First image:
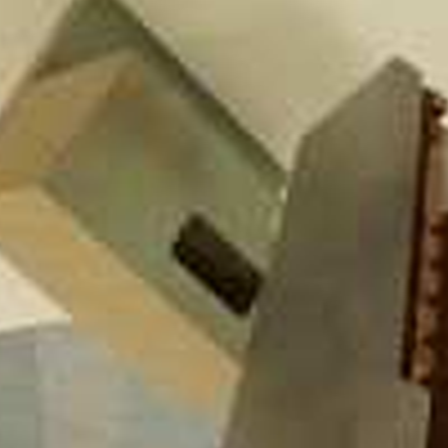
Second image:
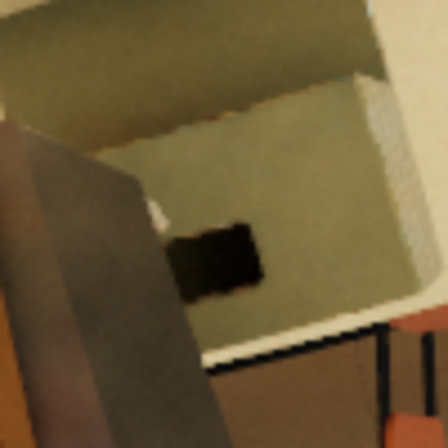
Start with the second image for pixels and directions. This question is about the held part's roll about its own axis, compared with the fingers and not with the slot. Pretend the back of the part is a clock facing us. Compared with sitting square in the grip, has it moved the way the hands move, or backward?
It has moved backward, 8°.
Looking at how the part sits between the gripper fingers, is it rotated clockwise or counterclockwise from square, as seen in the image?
Counterclockwise
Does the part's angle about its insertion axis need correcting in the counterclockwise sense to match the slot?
No.
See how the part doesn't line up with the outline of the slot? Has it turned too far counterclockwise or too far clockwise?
counterclockwise
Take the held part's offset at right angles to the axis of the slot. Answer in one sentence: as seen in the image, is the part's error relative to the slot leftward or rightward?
Its error is leftward.
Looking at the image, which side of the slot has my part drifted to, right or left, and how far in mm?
Left, 1 mm
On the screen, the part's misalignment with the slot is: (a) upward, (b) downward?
(a) upward
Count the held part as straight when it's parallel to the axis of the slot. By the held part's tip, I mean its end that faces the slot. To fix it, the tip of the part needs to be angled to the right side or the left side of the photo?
It needs to be angled to the left side.
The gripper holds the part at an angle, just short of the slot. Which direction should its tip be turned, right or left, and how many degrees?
Left, 11 degrees
